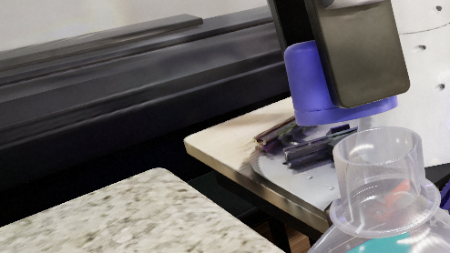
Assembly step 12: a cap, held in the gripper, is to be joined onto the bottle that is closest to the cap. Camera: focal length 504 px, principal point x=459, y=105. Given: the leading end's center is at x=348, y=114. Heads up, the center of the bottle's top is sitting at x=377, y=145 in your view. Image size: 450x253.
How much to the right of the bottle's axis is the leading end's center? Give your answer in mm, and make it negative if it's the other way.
-7.0
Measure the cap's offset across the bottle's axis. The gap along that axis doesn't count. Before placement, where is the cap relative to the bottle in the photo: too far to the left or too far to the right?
It's too far to the left.
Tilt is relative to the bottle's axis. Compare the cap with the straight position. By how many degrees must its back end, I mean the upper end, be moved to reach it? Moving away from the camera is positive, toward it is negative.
-15°
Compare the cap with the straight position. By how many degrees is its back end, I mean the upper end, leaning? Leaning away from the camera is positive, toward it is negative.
+15°
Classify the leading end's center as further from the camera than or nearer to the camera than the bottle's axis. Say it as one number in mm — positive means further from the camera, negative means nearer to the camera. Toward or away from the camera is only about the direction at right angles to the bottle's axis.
14.5
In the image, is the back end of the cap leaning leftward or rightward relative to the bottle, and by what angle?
Leftward, 2°
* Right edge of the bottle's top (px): x=421, y=138
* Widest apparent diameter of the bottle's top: 90 px
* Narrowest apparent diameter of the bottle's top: 38 px
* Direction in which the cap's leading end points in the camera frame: [0.16, 0.98, 0.14]
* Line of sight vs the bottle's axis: 64°
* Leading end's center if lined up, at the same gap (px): x=375, y=129
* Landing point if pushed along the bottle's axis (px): x=350, y=128
